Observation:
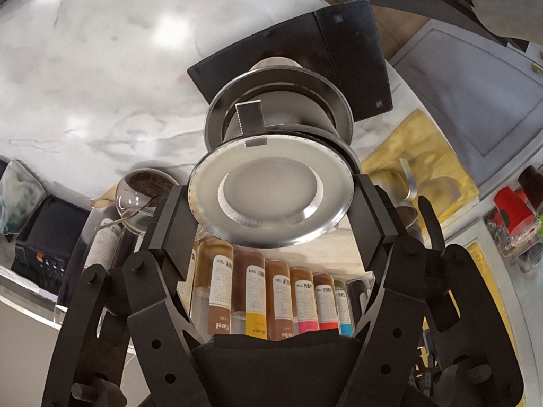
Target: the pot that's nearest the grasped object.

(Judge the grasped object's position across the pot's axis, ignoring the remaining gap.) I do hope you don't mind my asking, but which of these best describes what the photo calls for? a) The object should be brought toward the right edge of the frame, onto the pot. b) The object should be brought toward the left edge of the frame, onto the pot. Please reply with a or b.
a

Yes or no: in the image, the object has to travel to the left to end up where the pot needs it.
No

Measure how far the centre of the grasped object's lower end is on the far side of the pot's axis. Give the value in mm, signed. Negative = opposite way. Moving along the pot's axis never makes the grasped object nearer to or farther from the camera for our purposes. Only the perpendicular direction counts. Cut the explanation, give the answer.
-6

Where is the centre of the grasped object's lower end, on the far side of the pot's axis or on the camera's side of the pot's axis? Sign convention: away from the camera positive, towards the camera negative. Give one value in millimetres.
-6

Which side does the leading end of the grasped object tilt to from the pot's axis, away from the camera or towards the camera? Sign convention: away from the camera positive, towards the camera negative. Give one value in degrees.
-1

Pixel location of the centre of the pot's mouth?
(286, 195)

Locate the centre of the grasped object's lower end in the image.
(270, 189)

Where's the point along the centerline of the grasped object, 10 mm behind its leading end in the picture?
(271, 206)

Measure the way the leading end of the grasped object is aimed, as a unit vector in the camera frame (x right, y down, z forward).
[-0.04, -0.76, 0.65]

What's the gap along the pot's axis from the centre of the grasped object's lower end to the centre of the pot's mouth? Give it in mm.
1 mm

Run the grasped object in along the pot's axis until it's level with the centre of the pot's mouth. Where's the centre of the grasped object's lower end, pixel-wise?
(270, 187)
